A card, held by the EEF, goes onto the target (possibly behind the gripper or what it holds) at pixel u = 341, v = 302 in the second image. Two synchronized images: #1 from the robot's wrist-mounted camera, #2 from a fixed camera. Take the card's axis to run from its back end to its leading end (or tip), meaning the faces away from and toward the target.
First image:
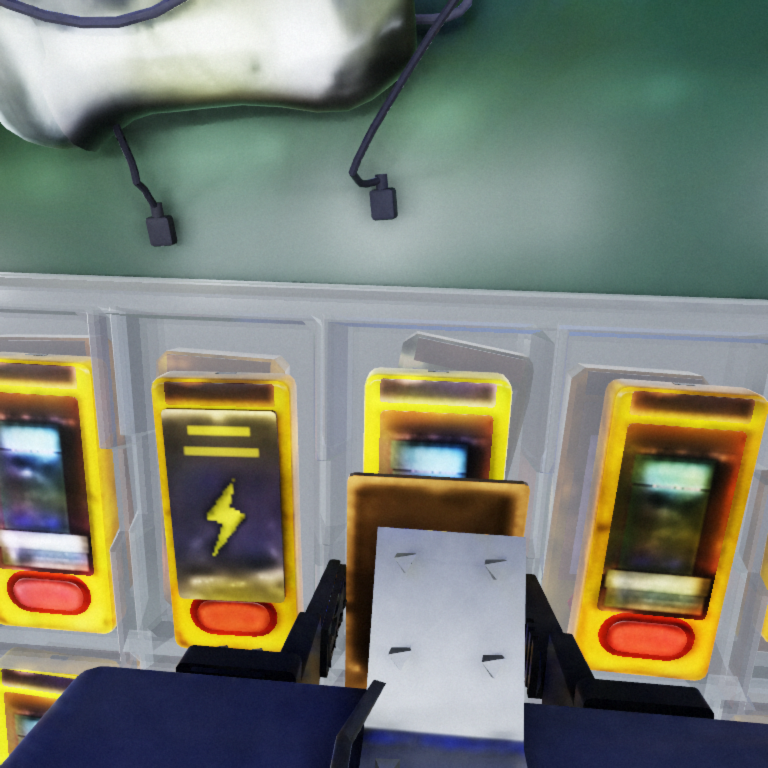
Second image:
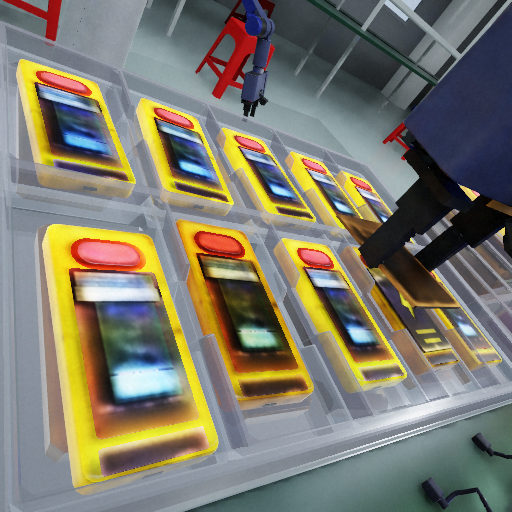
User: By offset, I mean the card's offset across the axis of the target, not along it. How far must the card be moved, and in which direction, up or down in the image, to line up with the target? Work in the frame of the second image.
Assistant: 4 mm up
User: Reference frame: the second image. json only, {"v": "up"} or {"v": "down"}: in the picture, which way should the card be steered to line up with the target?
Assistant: {"v": "up"}
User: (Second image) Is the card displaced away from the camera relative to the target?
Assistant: No
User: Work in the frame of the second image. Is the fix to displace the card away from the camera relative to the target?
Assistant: Yes
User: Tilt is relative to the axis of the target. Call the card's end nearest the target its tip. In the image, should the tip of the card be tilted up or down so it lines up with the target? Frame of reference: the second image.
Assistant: up
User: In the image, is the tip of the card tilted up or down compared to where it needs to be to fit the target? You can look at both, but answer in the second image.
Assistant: down
